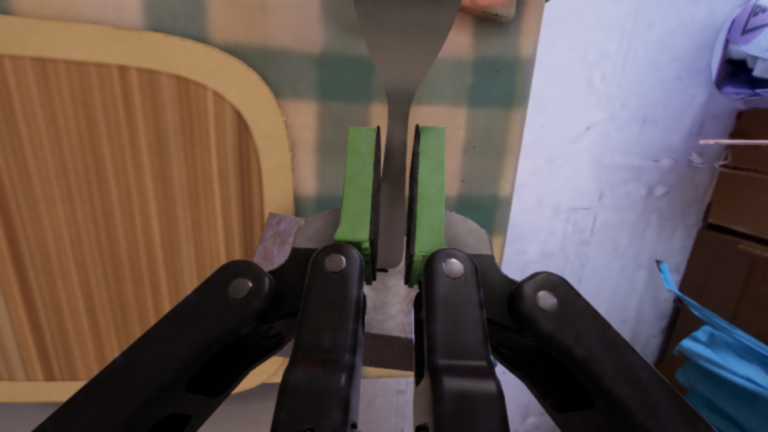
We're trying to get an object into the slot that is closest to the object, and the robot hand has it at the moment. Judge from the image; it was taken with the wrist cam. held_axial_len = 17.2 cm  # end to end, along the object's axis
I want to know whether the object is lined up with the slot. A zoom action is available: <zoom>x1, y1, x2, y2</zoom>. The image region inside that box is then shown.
<zoom>320, 170, 440, 290</zoom>
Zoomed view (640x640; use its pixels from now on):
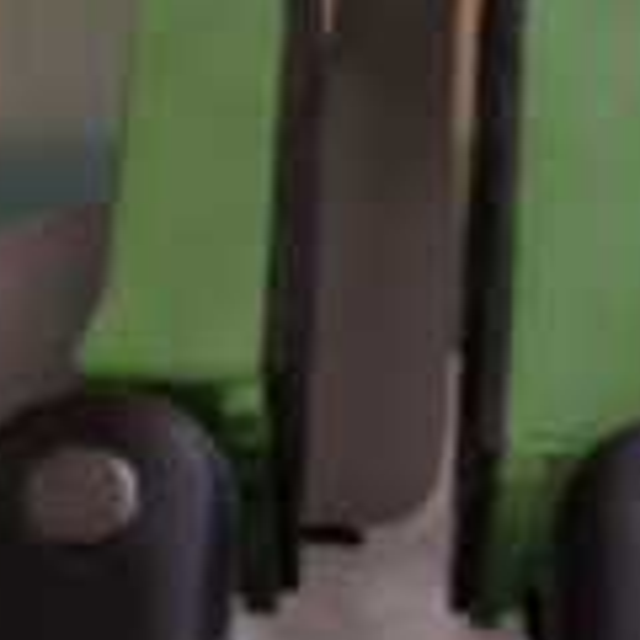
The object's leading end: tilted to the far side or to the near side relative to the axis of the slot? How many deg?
13.2° to the far side
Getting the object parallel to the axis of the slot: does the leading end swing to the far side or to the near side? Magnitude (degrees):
13.2° to the near side
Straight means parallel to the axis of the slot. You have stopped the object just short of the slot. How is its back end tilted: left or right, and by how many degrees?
Left, 8.4°
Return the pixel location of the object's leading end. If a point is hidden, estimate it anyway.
(353, 525)
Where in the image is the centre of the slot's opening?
(286, 529)
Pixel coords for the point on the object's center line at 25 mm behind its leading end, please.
(362, 407)
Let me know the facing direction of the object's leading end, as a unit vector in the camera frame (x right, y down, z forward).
[-0.03, 0.55, 0.84]
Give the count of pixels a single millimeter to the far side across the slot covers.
8.2
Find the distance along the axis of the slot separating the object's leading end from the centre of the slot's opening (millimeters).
3
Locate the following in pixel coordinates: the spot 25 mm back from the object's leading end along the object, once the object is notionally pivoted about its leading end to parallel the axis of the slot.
(422, 372)
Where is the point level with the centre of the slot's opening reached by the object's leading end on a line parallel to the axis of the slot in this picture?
(345, 543)
